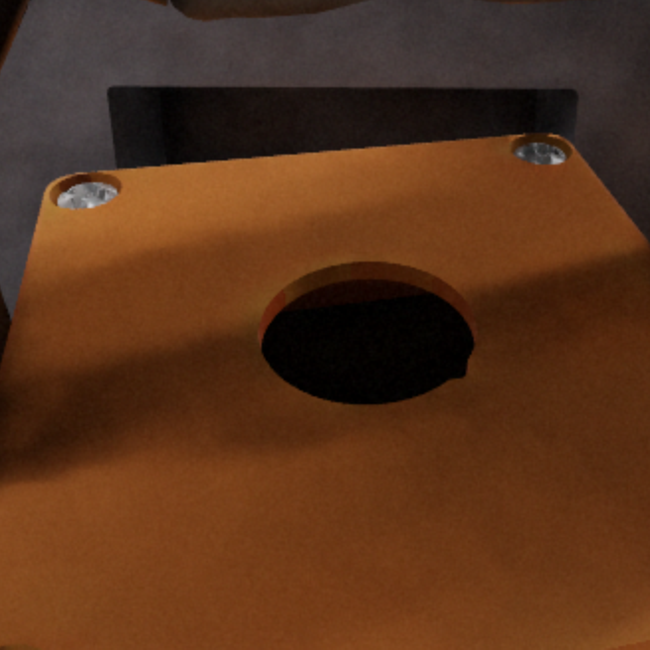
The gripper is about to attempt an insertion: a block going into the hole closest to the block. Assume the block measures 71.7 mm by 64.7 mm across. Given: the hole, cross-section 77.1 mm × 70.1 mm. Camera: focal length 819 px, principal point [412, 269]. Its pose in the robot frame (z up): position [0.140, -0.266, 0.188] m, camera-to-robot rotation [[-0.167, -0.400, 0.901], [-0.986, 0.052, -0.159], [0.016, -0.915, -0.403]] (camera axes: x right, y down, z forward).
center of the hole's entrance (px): [349, 283]
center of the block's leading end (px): [328, 324]
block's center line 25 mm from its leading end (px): [353, 440]
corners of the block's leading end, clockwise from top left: [53, 171], [556, 127], [514, 427], [140, 486]
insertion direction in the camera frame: [-0.05, -0.40, 0.91]
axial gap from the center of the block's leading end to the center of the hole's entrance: 16.1 mm
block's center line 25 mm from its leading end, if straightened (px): [321, 411]
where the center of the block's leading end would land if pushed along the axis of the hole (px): [332, 282]
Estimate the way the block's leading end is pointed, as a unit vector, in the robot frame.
[0.97, 0.06, 0.22]
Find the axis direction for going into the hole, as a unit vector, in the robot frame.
[0.99, -0.11, 0.00]
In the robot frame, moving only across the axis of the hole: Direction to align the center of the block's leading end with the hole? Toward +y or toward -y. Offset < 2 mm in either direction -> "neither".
-y
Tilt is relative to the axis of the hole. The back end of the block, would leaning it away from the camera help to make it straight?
No
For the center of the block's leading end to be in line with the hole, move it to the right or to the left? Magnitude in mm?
3.0 mm right
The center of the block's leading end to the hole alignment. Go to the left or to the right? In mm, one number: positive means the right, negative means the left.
+3.0
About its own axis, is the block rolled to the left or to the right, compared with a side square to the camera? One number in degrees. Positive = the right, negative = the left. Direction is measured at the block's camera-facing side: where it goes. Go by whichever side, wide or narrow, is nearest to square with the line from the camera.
+7
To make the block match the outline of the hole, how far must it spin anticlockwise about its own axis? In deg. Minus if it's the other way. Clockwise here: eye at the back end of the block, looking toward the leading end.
-1
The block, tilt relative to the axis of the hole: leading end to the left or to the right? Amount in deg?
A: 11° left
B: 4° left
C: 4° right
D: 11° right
A
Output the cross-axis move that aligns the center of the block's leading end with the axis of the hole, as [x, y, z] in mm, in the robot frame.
[-0.3, -3.0, -0.2]
